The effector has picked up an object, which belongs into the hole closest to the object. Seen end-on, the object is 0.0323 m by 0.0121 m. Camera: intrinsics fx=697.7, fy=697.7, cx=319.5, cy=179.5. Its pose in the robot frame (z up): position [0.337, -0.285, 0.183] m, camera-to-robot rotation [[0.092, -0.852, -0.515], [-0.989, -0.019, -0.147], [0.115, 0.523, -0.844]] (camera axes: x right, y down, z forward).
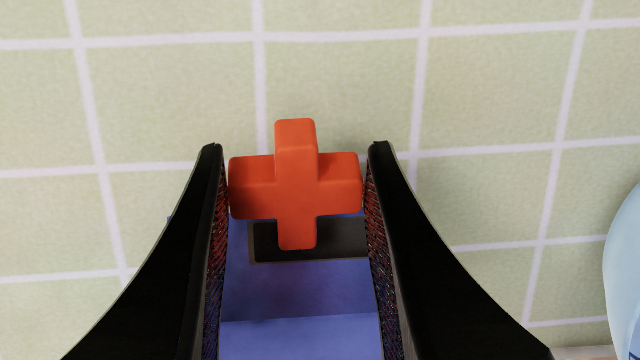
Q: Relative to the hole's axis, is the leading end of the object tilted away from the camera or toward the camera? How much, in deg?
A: toward, 7.5°
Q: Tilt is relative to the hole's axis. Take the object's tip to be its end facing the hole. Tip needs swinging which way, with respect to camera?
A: Away from the camera.
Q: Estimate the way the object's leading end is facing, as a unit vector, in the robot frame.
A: [-0.99, -0.09, -0.14]
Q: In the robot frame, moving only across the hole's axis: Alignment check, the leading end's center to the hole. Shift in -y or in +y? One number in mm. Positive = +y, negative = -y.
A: -5.4
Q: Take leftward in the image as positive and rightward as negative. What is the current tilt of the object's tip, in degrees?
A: -2.2°
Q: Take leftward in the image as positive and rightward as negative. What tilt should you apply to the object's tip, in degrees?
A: 2.2°
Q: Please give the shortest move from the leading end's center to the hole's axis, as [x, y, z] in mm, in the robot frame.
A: [0.2, -5.4, 0.7]
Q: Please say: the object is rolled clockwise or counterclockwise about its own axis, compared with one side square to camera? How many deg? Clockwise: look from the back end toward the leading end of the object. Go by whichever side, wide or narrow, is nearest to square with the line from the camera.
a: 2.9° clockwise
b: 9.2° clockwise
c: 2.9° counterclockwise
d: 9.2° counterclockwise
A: c
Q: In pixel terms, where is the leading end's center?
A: (296, 234)
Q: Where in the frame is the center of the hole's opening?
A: (317, 239)
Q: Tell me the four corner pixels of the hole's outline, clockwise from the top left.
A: (252, 223), (375, 217), (383, 255), (254, 262)
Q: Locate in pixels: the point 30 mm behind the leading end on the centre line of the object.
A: (295, 142)
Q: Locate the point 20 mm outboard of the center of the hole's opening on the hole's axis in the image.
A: (321, 188)
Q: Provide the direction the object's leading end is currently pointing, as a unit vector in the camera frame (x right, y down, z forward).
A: [-0.02, 0.77, 0.64]
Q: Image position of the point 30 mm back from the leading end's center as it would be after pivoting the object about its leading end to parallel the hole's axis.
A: (299, 154)
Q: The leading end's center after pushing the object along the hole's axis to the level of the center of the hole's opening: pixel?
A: (296, 238)
